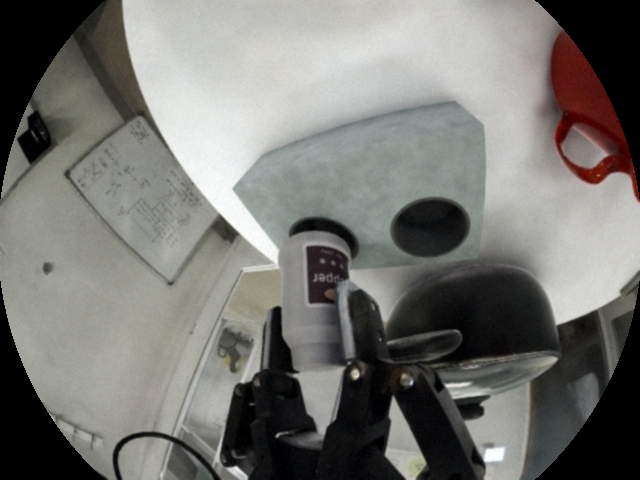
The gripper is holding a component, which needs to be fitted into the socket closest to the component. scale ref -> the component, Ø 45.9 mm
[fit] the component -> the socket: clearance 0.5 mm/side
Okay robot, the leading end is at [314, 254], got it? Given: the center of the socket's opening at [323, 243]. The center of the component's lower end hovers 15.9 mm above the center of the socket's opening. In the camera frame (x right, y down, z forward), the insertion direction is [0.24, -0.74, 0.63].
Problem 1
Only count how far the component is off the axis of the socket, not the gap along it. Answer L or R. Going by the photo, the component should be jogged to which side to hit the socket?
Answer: R

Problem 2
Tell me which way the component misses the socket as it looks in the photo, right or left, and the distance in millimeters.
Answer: Left, 3.5 millimeters

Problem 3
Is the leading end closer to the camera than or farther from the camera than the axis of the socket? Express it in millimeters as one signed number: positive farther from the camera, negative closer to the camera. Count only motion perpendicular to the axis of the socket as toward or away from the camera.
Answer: -6.7

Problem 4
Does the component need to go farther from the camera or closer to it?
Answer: Farther from the camera, by 6.7 mm.

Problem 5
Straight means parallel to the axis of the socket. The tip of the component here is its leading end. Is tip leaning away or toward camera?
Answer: away

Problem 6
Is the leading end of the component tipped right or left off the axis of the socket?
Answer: Left

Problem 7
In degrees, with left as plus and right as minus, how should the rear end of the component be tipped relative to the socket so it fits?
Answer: +15.7°

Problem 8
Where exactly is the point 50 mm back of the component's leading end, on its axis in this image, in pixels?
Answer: [316, 331]

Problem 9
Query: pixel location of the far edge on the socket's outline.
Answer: [317, 261]

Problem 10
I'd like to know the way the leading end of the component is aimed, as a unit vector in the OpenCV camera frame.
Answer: [-0.04, -0.75, 0.66]

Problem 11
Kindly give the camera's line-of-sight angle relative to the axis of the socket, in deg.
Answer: 51.3°

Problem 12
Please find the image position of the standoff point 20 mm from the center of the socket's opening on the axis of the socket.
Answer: [316, 267]

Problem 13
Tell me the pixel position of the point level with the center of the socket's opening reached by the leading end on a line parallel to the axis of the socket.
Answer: [320, 236]

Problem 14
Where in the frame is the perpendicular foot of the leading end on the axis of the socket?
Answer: [317, 262]

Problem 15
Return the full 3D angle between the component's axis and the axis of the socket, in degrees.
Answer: 16.1°
